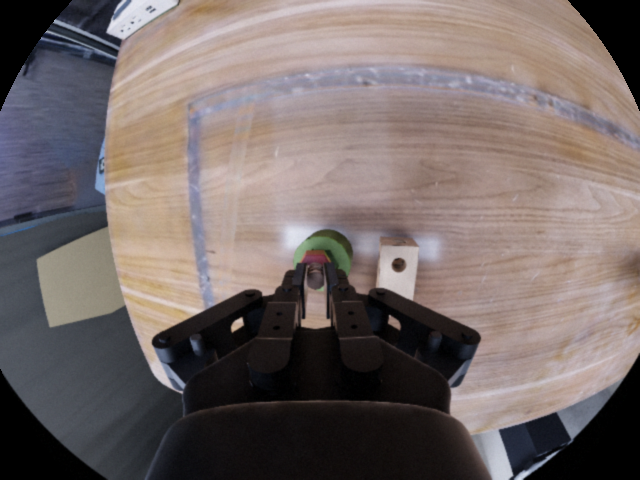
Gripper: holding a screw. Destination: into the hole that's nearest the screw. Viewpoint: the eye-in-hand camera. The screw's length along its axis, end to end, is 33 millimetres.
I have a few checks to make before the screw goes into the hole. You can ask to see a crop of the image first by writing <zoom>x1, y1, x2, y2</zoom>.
<zoom>260, 200, 360, 300</zoom>
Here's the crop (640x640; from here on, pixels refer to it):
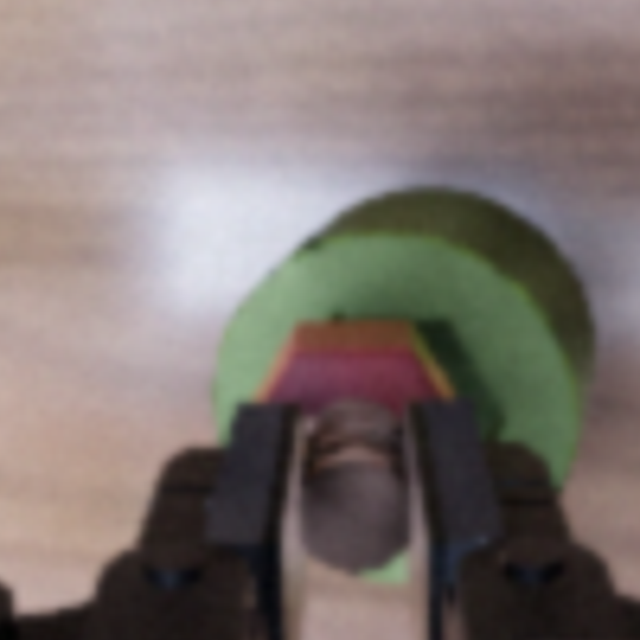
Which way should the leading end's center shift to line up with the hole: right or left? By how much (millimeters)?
3.1 mm right
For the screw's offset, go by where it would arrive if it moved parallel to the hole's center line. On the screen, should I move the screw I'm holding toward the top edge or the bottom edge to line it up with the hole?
bottom
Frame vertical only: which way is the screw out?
Toward the top
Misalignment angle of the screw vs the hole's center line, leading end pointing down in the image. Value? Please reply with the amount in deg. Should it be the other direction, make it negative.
-0.7
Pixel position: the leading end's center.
(354, 410)
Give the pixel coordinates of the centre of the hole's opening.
(390, 415)
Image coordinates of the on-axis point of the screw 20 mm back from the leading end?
(354, 474)
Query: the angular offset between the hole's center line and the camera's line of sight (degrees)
22.2
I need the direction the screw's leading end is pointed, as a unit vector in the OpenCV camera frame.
[-0.02, -0.24, 0.97]
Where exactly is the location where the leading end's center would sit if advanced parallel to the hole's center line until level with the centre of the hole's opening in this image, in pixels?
(365, 394)
